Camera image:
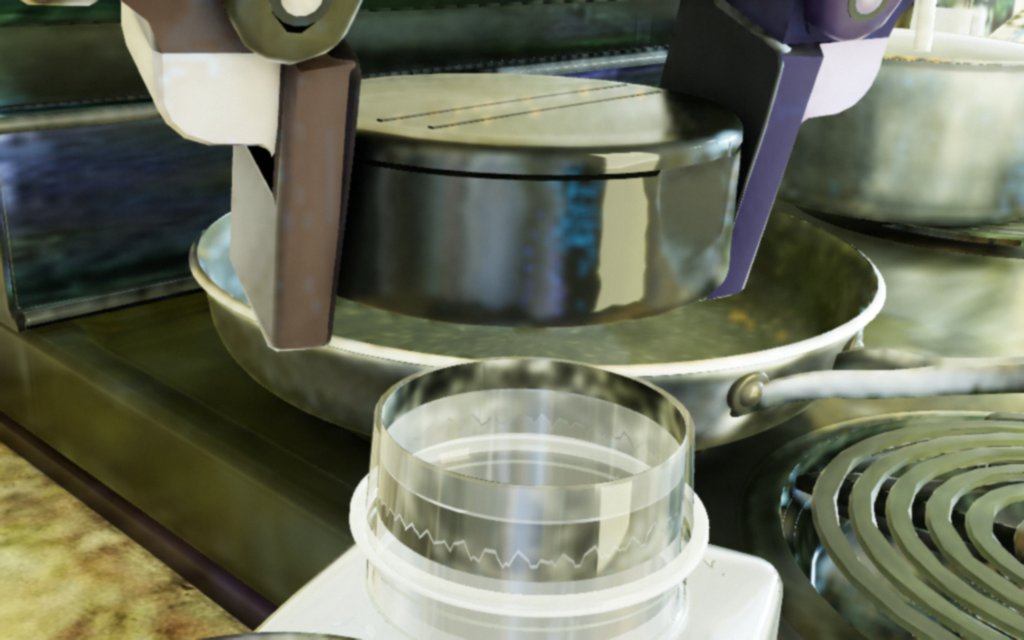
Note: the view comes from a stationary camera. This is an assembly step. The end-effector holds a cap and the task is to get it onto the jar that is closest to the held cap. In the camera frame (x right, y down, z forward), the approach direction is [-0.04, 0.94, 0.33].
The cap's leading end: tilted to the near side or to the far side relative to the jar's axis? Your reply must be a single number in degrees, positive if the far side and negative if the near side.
0
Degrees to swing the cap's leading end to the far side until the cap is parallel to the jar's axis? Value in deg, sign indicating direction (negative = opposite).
0
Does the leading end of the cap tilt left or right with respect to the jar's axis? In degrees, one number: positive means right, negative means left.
0
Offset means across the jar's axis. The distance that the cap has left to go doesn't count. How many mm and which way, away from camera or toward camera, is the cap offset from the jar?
18.5 mm toward the camera.
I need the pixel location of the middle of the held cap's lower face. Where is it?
[511, 255]
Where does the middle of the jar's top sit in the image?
[534, 414]
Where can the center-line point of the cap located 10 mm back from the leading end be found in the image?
[514, 178]
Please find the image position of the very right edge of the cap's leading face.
[725, 264]
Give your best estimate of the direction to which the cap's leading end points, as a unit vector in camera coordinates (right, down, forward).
[-0.04, 0.94, 0.34]
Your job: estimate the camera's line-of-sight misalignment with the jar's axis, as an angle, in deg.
66
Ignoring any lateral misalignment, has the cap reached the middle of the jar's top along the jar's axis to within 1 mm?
No
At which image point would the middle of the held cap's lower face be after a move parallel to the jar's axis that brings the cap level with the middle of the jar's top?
[502, 469]
